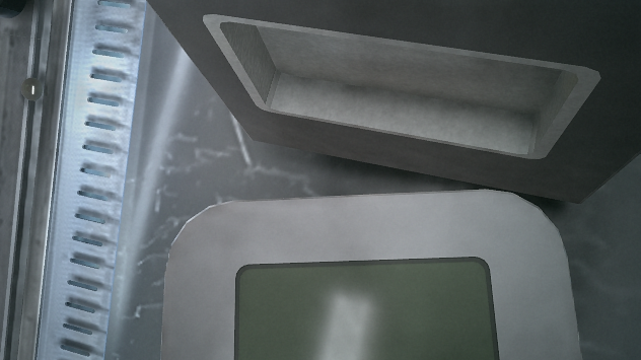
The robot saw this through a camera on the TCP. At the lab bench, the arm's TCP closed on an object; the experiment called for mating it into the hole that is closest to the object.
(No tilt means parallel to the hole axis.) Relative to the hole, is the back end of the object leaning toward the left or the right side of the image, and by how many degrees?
Toward the right side, 16 degrees
